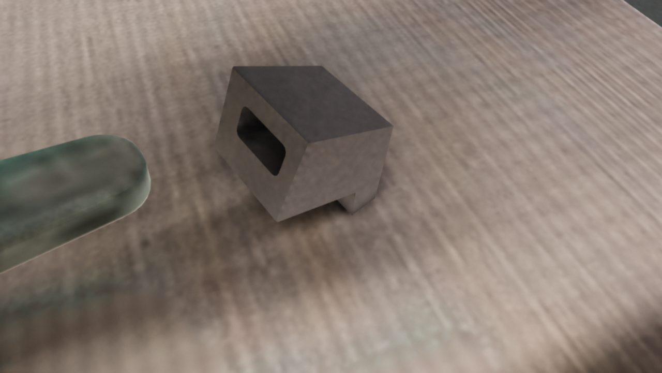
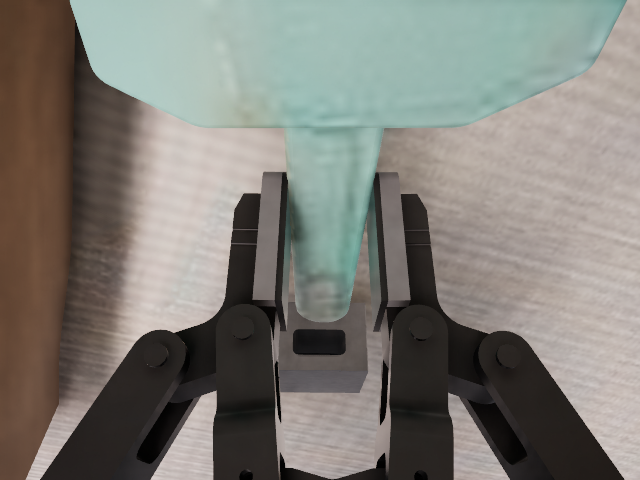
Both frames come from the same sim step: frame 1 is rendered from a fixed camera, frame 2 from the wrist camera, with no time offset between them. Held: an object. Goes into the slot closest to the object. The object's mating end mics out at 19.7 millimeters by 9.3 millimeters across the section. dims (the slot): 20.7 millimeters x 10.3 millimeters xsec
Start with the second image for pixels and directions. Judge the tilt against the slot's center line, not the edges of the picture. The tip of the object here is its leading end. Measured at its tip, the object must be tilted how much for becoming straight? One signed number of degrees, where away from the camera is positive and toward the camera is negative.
+14°
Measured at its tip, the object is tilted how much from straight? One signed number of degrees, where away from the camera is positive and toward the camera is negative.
-14°
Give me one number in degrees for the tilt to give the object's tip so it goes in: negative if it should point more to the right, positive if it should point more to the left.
+2°
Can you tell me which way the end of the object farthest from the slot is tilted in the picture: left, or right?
Left
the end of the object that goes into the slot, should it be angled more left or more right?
left
